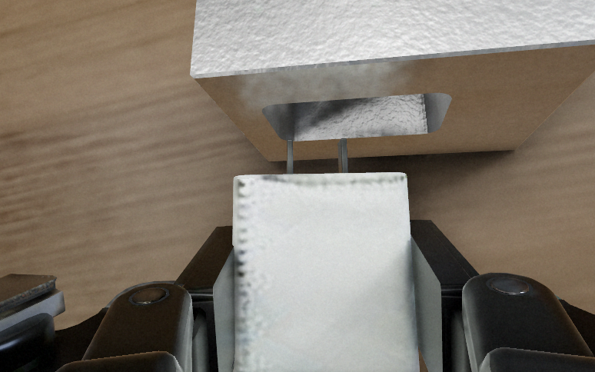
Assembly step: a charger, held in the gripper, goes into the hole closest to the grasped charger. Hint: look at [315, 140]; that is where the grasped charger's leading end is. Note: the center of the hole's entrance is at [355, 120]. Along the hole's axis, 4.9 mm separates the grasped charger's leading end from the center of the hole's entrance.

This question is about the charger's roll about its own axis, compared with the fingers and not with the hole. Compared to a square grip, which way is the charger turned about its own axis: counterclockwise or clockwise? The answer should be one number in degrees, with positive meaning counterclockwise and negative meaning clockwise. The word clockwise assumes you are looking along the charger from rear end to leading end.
-5
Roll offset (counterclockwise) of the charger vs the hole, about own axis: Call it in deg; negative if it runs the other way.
-12
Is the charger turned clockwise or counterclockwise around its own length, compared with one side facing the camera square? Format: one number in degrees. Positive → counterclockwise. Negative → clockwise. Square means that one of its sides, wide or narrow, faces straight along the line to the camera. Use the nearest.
-5
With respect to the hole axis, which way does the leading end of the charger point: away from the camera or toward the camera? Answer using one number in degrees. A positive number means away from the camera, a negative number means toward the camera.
-8
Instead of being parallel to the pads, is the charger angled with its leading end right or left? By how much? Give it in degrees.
0 degrees
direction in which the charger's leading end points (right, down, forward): [-0.02, -0.98, 0.21]
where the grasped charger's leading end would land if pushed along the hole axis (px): [315, 121]
